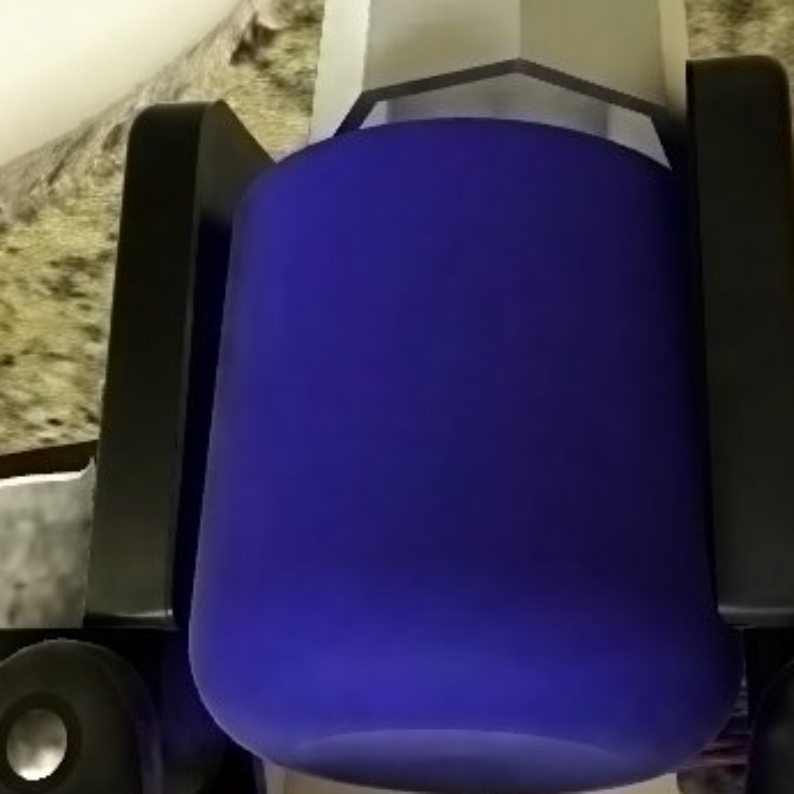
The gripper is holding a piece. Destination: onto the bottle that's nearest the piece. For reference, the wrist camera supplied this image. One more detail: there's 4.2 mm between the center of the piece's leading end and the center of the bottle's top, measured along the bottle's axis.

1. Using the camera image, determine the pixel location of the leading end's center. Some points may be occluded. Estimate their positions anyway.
[472, 247]

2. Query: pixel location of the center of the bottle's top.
[502, 191]

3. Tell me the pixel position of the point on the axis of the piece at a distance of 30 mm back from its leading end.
[464, 662]

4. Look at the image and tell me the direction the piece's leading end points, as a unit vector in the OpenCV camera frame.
[0.04, -0.83, 0.56]

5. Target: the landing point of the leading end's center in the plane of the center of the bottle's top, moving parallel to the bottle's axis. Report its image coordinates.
[473, 202]

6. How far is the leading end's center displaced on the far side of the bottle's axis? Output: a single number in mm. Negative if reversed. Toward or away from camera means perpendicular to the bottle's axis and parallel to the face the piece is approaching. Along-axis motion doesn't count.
1.5

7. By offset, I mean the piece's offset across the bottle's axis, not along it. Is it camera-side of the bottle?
No.

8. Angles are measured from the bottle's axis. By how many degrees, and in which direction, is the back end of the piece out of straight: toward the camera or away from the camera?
6.3°, away from the camera

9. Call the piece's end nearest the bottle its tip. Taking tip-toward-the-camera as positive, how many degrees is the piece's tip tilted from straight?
6.3 degrees

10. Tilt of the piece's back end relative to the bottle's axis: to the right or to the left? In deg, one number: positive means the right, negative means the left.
0.6

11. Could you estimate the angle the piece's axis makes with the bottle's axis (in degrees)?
6.4 degrees
